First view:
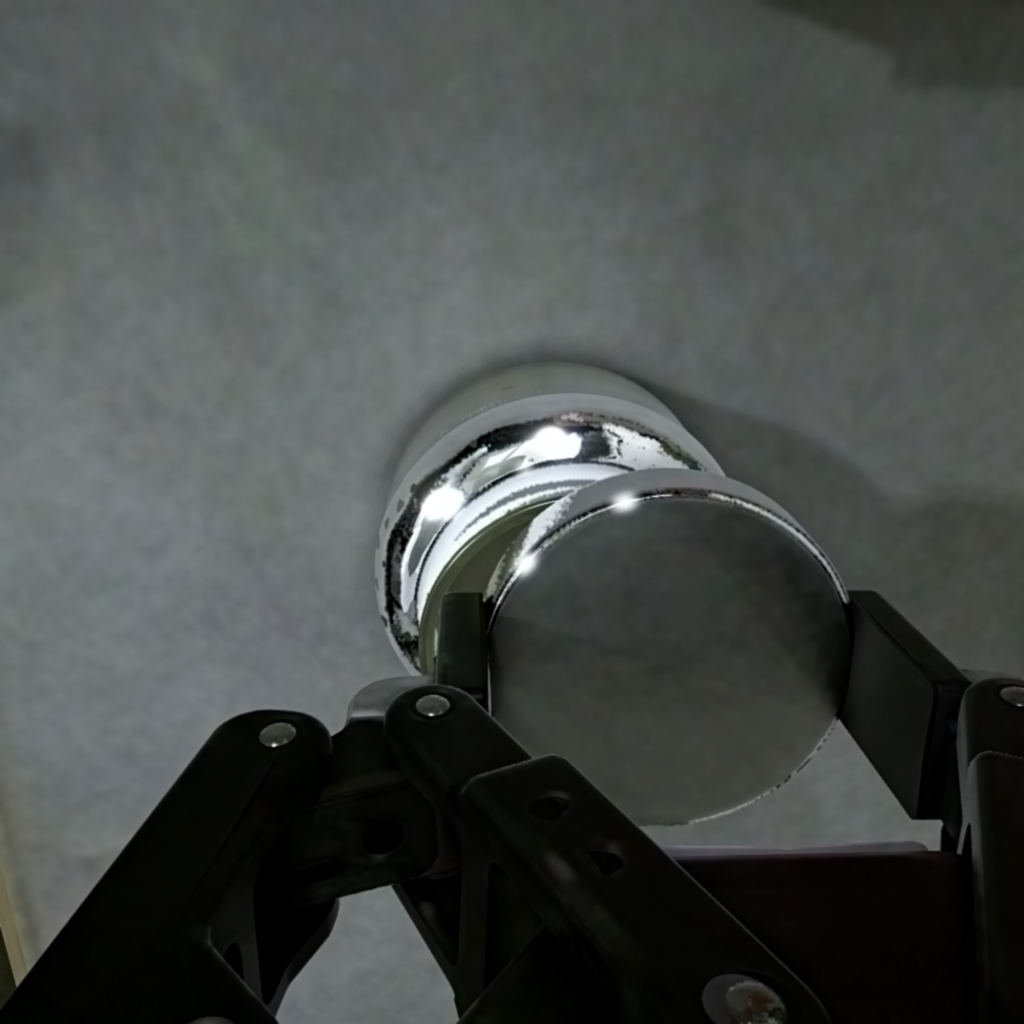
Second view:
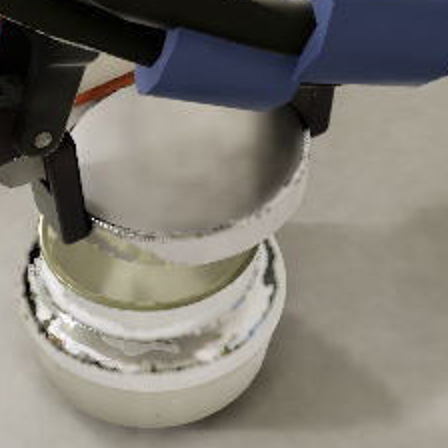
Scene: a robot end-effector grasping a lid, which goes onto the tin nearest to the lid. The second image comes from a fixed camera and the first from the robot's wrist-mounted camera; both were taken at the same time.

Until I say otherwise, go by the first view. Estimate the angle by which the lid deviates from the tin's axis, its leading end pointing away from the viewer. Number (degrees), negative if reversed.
4

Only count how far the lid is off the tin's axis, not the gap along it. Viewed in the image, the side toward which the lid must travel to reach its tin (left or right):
Left

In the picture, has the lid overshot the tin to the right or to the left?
It has overshot to the right.

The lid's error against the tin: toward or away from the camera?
Toward

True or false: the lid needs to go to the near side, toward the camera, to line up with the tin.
False
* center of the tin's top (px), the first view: (582, 647)
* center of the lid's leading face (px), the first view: (656, 637)
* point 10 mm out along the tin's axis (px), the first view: (590, 676)
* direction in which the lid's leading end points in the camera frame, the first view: [-0.03, -0.33, 0.94]
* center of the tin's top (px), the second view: (144, 221)
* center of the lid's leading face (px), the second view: (176, 178)
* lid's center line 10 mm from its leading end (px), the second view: (175, 153)
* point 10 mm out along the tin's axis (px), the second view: (144, 198)
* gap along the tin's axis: 6 mm
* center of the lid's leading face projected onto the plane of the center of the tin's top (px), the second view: (175, 192)
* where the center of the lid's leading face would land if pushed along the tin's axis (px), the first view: (649, 621)

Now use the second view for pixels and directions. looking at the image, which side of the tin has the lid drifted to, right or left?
right

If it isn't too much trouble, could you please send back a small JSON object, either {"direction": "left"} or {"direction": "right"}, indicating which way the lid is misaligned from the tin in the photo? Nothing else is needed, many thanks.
{"direction": "right"}
